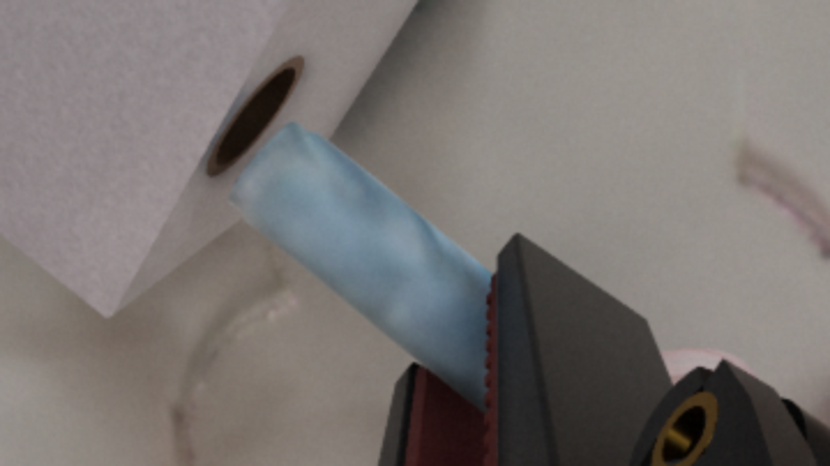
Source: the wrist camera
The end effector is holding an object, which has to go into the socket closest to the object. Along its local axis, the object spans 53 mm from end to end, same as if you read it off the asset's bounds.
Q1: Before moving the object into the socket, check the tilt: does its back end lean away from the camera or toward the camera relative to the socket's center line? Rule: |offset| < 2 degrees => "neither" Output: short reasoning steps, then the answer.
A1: If it were straight, the object would be seen about 78° from end-on
It's seen about 79° from end-on
Its back end leans 79 - 78 = 1° away from the camera, so its leading end points toward the camera
So: neither

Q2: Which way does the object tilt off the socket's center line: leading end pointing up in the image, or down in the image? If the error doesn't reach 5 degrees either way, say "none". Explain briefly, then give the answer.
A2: Leading end at (259, 158)
30 mm back along its center line: (432, 297)
If it were straight, that would be at (432, 296)
The difference has a component of 1.4 px down in the image
At about 7.41 px/mm, that's 1.4 / 7.41 = 0.2 mm
Its back end leans asin(0.2 / 30) = 0° that way
So: none

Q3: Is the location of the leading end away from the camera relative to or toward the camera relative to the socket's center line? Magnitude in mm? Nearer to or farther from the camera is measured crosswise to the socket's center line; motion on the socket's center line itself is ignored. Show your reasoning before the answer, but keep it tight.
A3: Leading end at (259, 158), socket at (256, 117)
Gap along the axis ≈ 4.1 mm
Pushed straight in, it lands at (235, 139)
Its miss has a component of 1.6 px toward the camera
Scale that way ≈ 1.72 px/mm
Offset = 1.6 / 1.72 = 0.9 mm
So: 0.9 mm toward

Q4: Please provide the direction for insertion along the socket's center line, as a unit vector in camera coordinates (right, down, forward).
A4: [-0.78, -0.62, 0.00]

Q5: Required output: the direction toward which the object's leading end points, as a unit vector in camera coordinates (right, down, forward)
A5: [-0.78, -0.63, -0.01]
